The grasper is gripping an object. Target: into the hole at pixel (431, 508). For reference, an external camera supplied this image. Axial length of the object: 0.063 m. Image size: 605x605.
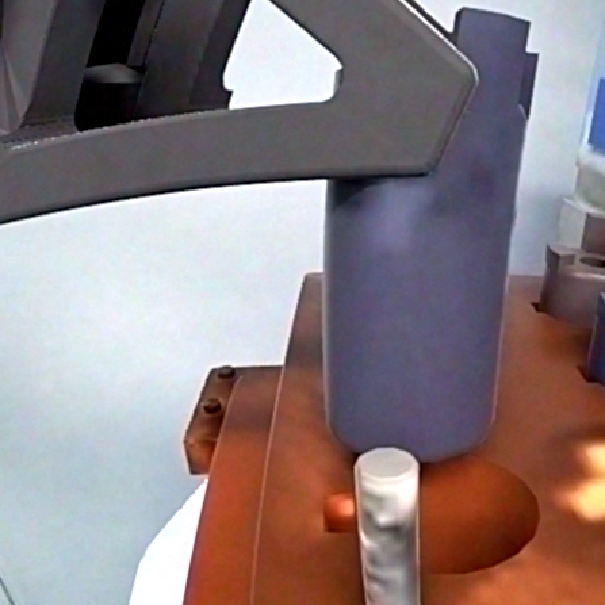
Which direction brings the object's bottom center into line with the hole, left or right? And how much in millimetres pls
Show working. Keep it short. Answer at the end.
Bottom at (409, 419), hole at (431, 508)
Gap along the axis ≈ 5.9 mm
Pushed straight in, it lands at (409, 448)
Its miss has a component of 22.8 px left
Scale that way ≈ 6.11 px/mm
Offset = 22.8 / 6.11 = 3.7 mm
Final answer: Right, 3.7 mm
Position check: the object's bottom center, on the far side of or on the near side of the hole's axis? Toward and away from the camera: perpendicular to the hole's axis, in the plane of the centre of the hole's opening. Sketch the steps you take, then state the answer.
Bottom at (409, 419), hole at (431, 508)
Gap along the axis ≈ 5.9 mm
Pushed straight in, it lands at (409, 448)
Its miss has a component of 59.2 px to the far side
Scale that way ≈ 3.68 px/mm
Offset = 59.2 / 3.68 = 16.1 mm
Final answer: Far side
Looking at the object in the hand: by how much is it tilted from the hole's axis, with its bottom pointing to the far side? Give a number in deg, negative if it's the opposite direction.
-4
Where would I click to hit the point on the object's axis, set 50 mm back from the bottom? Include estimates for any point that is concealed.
(430, 106)
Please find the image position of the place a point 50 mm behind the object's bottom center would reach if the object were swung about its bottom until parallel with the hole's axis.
(432, 106)
